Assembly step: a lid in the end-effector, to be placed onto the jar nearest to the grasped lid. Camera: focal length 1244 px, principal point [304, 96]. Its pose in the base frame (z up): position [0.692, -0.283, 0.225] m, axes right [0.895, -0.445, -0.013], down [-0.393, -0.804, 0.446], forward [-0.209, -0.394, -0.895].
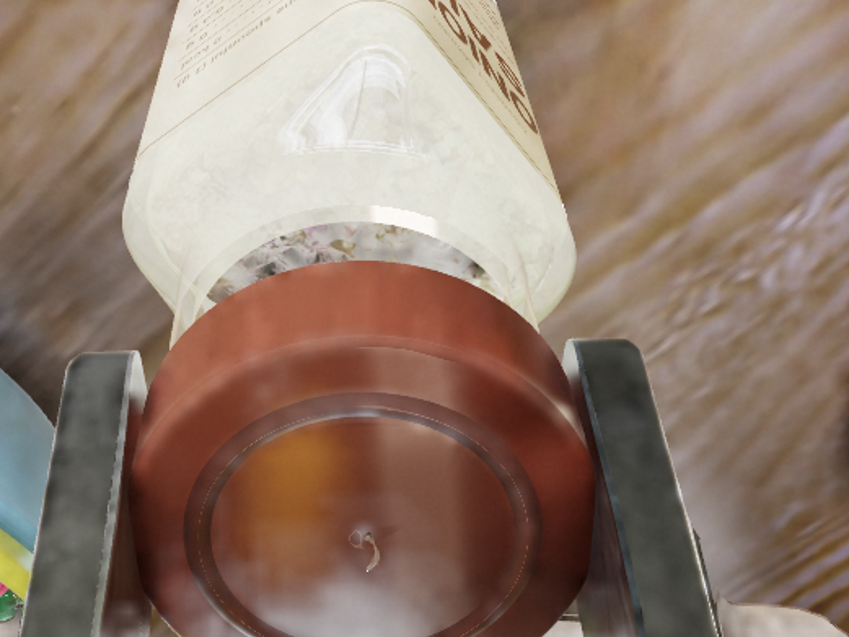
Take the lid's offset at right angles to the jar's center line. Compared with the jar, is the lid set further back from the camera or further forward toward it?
Further back
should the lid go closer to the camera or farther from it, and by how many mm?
closer to the camera, 6.3 mm
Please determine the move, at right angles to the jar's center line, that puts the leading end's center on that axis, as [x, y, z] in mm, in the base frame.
[2.4, 5.8, 0.0]
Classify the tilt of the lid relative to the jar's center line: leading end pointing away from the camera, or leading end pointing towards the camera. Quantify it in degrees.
1° away
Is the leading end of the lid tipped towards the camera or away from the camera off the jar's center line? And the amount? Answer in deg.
1° away
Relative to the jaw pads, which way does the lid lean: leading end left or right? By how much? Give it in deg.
0°
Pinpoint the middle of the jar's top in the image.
[354, 363]
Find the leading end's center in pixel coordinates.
[358, 446]
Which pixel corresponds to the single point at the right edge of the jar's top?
[541, 357]
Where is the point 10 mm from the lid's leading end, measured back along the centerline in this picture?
[361, 518]
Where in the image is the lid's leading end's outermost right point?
[582, 440]
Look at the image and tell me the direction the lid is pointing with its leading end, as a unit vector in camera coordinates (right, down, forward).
[0.01, -0.43, 0.90]
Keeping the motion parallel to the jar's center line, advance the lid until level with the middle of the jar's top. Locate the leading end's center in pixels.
[357, 410]
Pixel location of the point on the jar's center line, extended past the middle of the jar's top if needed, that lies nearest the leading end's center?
[355, 397]
